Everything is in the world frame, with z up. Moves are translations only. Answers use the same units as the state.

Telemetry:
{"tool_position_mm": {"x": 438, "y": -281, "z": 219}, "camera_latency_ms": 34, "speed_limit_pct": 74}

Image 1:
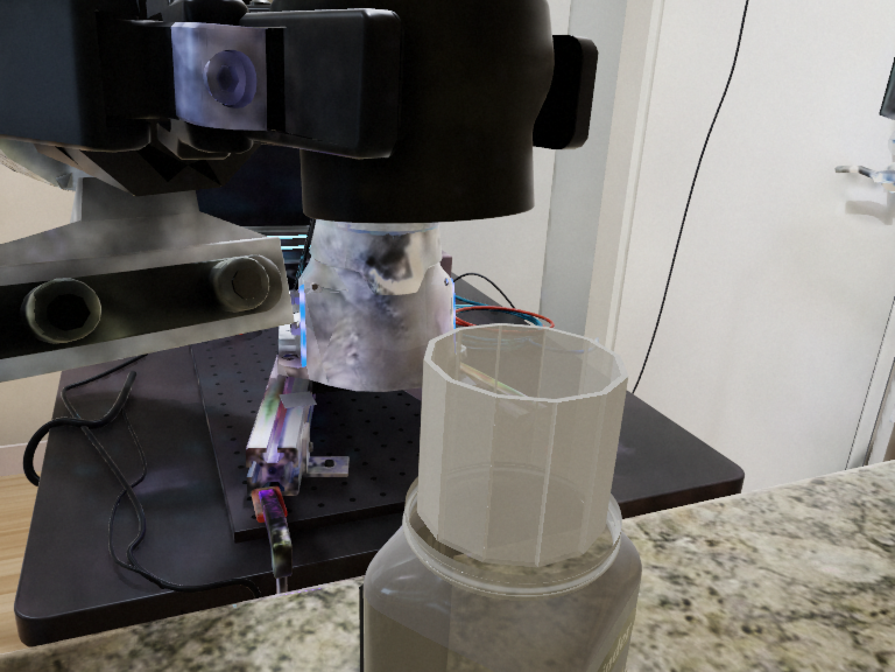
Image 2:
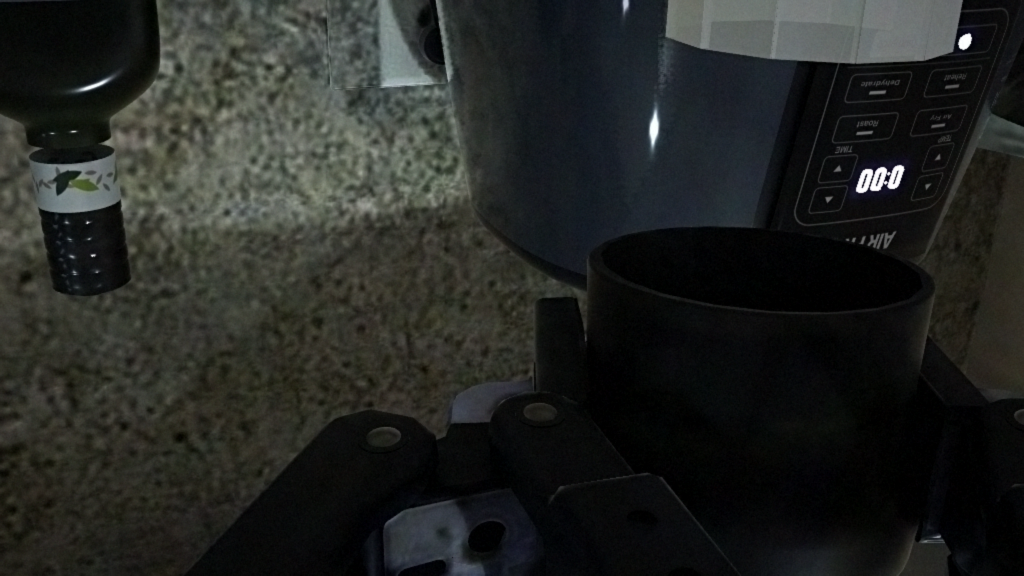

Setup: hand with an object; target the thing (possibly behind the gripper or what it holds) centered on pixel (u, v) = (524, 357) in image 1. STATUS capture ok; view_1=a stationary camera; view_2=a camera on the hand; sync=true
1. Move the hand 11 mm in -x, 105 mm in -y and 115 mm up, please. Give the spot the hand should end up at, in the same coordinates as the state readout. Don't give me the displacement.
{"x": 427, "y": -386, "z": 334}
